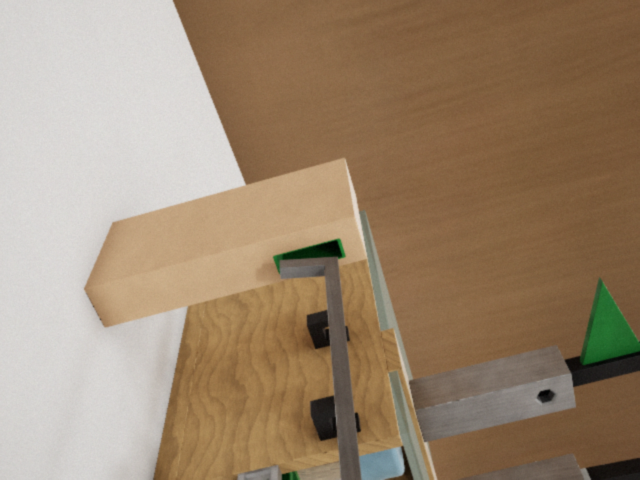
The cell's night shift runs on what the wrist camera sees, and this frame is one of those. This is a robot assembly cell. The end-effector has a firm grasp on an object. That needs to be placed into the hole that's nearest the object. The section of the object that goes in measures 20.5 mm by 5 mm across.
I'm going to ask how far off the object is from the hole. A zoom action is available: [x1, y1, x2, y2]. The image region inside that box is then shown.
[140, 210, 400, 470]
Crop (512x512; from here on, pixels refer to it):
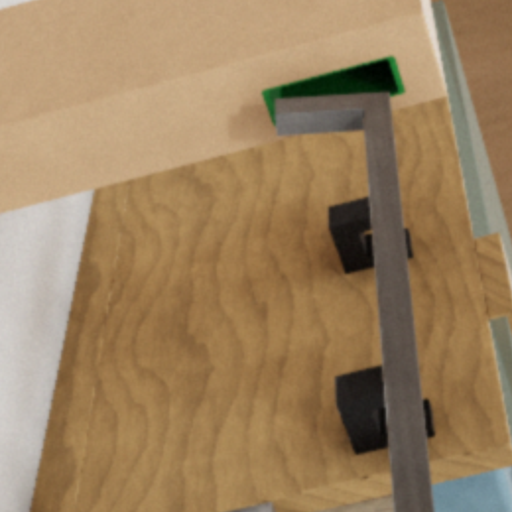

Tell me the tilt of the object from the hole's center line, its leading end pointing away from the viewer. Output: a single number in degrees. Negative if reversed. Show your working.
Leading end at [333, 105]
50 mm back along its center line: [342, 295]
If it were straight, that would be at [341, 279]
The difference has a component of 15.8 px away from the viewer
At about 5.27 px/mm, that's 15.8 / 5.27 = 3.0 mm
Its back end leans asin(3.0 / 50) = 3° that way, so its leading end points toward the viewer
=> -3

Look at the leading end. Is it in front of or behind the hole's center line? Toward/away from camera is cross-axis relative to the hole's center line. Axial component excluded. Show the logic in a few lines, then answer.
Leading end at [333, 105], hole at [333, 91]
Gap along the axis ≈ 8.2 mm
Pushed straight in, it lands at [331, 82]
Its miss has a component of 9.2 px toward the viewer
Scale that way ≈ 4.66 px/mm
Offset = 9.2 / 4.66 = 2.0 mm
=> in front

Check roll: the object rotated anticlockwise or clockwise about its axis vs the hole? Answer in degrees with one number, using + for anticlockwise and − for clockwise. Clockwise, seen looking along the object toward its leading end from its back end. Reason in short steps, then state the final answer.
Across its leading end, its midline runs from [276, 109] to [390, 102]
Matched to the hole, that would run from [278, 119] to [388, 91]
So it's rolled about 13° clockwise
=> -13
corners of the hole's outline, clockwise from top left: [267, 90], [388, 58], [399, 92], [279, 124]
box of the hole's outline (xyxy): [267, 58, 399, 124]
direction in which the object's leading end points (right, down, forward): [-0.04, -0.54, 0.84]
